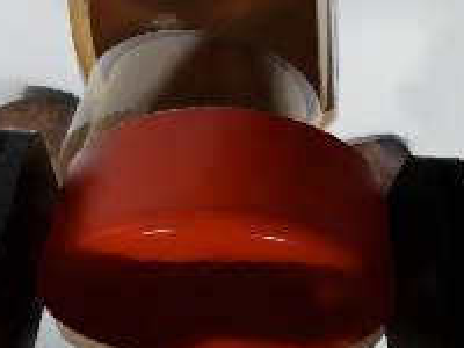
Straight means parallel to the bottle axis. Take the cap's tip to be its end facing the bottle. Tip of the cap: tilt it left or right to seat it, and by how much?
Right by 3°
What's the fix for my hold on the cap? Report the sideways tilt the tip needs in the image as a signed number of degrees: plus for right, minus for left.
3°
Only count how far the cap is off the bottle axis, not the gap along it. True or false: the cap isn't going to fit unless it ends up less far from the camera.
False
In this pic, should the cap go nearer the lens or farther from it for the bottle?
Farther
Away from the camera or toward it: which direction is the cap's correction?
Away from the camera.
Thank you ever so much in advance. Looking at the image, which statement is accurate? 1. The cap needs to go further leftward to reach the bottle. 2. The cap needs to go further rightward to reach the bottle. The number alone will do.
1
